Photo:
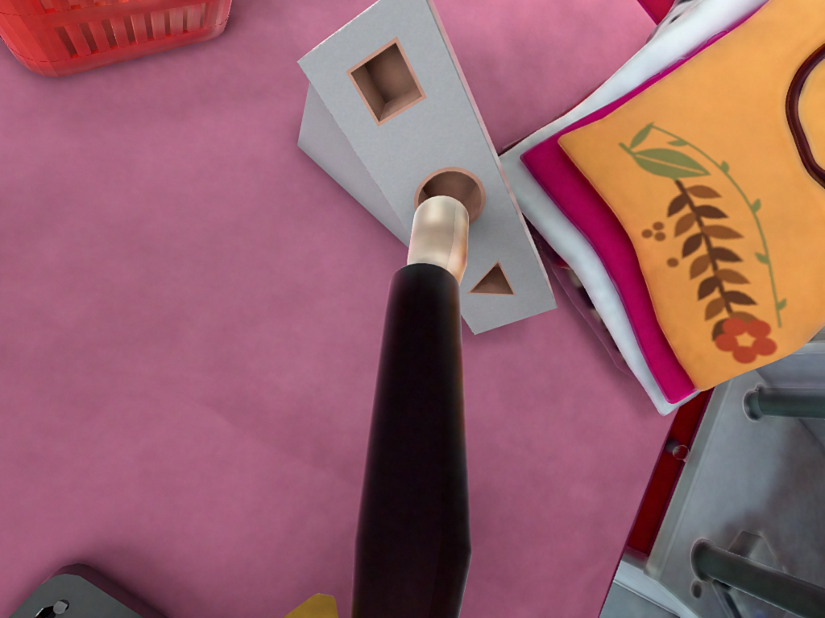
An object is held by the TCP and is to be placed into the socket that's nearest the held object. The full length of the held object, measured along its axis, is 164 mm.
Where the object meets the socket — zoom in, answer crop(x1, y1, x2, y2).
crop(320, 170, 590, 440)
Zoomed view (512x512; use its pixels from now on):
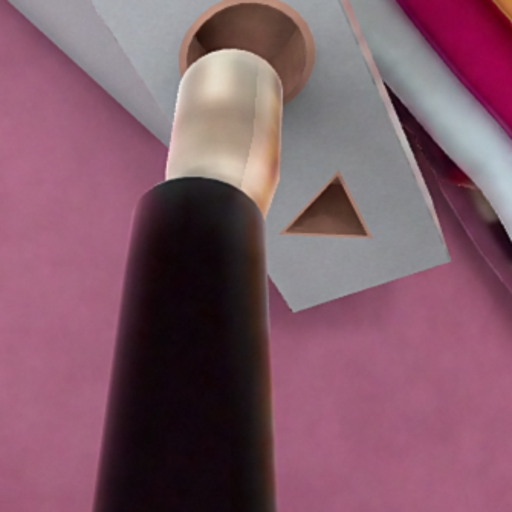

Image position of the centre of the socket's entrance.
(246, 59)

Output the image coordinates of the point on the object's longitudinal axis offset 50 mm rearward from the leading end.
(226, 243)

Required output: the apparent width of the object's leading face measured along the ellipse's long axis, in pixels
102 px

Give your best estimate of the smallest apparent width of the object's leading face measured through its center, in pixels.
88 px

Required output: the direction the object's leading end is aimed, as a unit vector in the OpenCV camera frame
[0.06, -0.70, 0.71]

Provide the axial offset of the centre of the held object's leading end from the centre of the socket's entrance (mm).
15.7 mm

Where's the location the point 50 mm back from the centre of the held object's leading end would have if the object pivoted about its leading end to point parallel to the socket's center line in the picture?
(229, 237)

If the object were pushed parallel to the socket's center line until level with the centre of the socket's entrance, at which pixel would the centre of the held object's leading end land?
(229, 59)

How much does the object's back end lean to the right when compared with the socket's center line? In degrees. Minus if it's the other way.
0

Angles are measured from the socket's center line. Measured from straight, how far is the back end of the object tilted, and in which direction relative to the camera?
2°, away from the camera

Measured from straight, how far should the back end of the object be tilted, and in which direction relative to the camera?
2°, toward the camera

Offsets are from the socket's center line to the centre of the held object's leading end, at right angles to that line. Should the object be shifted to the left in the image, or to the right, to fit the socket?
It should be shifted to the right.

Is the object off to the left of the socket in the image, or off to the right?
It's off to the left.

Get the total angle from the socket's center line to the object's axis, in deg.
2°
